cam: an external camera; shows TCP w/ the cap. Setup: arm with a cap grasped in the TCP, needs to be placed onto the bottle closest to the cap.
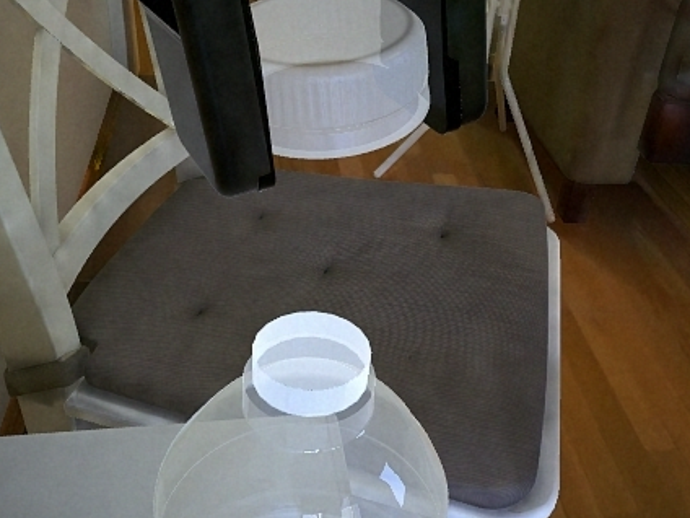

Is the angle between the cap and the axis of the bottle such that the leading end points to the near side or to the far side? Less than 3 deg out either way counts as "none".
Far side
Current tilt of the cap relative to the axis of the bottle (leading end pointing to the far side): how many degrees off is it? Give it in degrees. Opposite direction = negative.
5.4
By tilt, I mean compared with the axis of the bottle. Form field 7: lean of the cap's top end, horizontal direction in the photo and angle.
Left, 8.1°
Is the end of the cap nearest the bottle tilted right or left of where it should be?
right
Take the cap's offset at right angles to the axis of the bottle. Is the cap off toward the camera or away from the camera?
toward the camera
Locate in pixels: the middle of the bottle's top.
(312, 348)
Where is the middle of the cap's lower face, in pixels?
(328, 103)
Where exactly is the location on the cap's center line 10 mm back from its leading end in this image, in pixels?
(321, 34)
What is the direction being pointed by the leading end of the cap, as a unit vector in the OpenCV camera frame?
[0.03, 0.77, 0.64]
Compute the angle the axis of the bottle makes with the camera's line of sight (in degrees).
48.6
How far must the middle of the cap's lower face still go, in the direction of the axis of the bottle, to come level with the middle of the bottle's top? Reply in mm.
53 mm
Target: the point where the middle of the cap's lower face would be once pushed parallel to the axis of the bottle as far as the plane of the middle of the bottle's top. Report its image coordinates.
(309, 387)
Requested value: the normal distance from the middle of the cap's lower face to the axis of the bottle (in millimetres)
10
